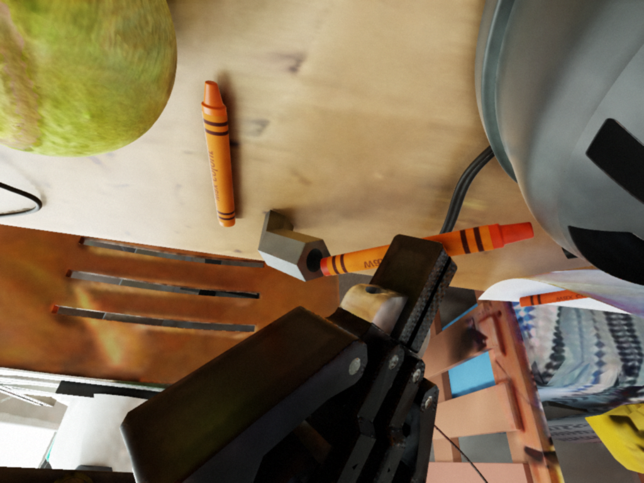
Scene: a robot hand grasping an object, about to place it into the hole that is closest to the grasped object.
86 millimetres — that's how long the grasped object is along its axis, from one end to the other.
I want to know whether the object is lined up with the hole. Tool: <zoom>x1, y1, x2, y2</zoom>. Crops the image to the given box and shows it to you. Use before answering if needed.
<zoom>280, 220, 380, 320</zoom>
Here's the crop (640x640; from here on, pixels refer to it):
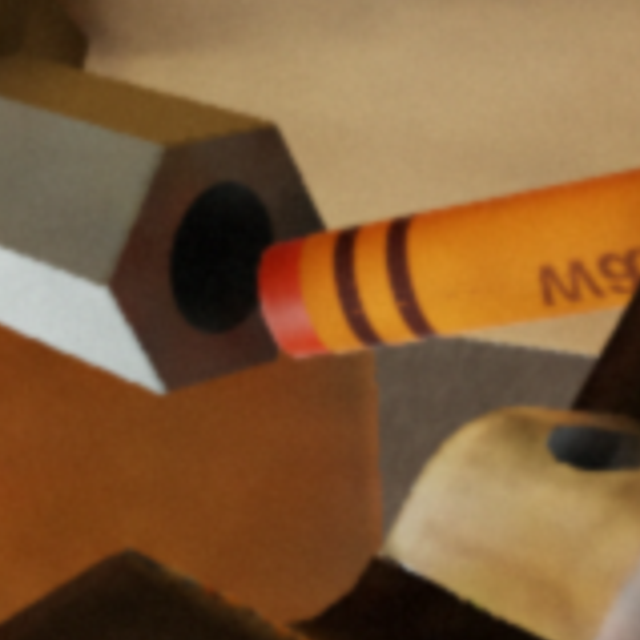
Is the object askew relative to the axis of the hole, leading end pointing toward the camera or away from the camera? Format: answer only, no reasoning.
toward
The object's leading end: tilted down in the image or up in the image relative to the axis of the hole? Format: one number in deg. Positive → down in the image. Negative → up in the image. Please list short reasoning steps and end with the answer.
Leading end at (280, 301)
20 mm back along its center line: (508, 260)
If it were straight, that would be at (474, 372)
The difference has a component of 117.8 px up in the image
At about 14.45 px/mm, that's 117.8 / 14.45 = 8.2 mm
Its back end leans asin(8.2 / 20) = 24° that way, so its leading end points down in the image
=> 24
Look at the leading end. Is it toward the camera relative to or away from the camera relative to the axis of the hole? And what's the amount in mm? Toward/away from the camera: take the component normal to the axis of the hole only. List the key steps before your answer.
Leading end at (280, 301), hole at (222, 258)
Gap along the axis ≈ 3.3 mm
Pushed straight in, it lands at (251, 291)
Its miss has a component of 38.0 px away from the camera
Scale that way ≈ 9.49 px/mm
Offset = 38.0 / 9.49 = 4.0 mm
=> away, 4.0 mm
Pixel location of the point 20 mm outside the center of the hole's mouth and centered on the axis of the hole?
(411, 324)
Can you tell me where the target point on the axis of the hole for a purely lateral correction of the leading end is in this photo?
(251, 268)
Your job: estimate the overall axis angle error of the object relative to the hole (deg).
25°
